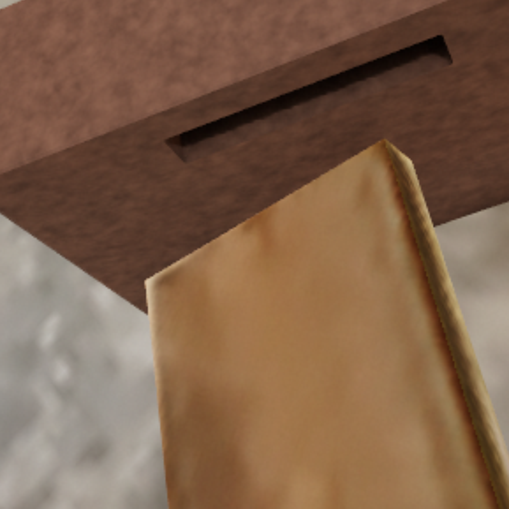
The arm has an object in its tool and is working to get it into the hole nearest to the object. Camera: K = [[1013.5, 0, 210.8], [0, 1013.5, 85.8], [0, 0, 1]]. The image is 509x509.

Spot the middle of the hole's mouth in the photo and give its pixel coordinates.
(306, 102)

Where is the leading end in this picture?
(271, 221)

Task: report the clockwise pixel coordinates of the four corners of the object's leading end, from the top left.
(143, 279), (381, 131), (411, 156), (177, 298)

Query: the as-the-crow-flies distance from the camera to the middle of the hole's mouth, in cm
15.8 cm

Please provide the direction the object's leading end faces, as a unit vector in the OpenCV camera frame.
[-0.12, -0.69, 0.71]

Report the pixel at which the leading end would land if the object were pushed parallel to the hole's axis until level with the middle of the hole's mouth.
(248, 123)

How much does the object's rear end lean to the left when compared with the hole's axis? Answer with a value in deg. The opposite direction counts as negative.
+1

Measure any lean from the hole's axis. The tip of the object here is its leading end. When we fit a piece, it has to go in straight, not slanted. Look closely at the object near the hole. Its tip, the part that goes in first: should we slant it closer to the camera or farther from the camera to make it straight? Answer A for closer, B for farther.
A

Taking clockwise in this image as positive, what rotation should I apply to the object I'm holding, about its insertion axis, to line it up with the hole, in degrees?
+16°

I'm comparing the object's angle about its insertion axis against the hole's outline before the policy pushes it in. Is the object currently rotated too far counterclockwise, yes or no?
Yes.

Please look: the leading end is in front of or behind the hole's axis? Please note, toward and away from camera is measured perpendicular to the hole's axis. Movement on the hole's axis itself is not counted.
Behind
